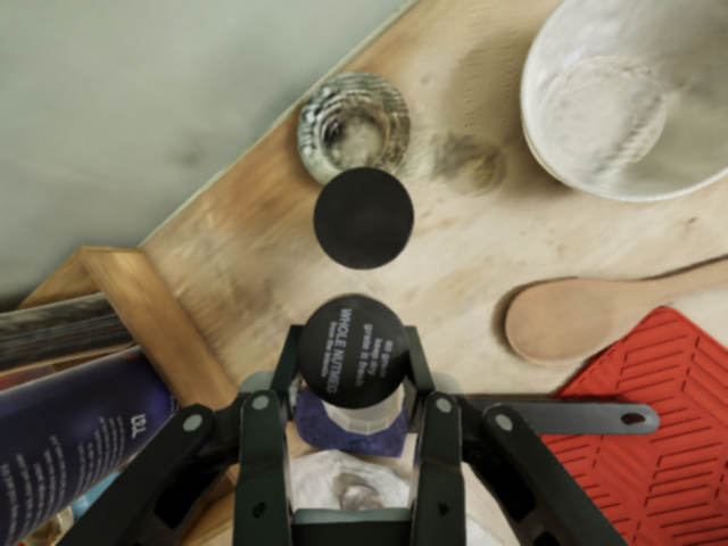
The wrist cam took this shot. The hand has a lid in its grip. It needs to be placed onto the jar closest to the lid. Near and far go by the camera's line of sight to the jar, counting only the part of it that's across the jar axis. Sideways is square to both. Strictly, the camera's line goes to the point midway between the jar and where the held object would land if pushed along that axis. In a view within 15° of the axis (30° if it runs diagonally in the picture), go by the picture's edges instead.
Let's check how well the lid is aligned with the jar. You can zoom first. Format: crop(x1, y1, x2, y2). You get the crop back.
crop(230, 180, 530, 480)
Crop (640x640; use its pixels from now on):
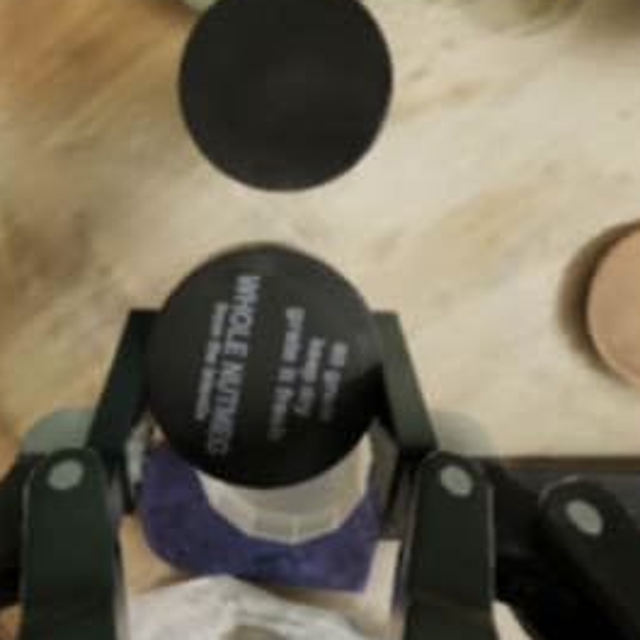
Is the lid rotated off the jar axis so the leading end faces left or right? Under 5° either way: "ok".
Left
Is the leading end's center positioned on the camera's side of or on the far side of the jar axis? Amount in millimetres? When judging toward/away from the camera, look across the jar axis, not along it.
Camera's side, 27 mm
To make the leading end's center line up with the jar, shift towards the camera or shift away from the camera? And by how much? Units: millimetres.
Away, 27 mm
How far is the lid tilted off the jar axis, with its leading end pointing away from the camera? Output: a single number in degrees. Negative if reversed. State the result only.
6
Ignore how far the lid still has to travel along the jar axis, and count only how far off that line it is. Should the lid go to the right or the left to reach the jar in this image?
The right
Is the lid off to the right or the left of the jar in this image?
The left
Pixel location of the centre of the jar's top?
x=280, y=458
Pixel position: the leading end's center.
x=263, y=350
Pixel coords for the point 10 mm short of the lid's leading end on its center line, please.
x=265, y=364
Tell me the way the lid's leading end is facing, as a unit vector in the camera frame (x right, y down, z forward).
[-0.07, -0.02, 1.00]
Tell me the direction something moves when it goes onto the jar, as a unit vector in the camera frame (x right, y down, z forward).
[0.14, -0.05, 0.99]
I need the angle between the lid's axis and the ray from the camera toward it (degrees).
17°
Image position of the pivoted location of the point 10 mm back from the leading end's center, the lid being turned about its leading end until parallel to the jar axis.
x=255, y=366
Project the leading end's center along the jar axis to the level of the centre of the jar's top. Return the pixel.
x=270, y=339
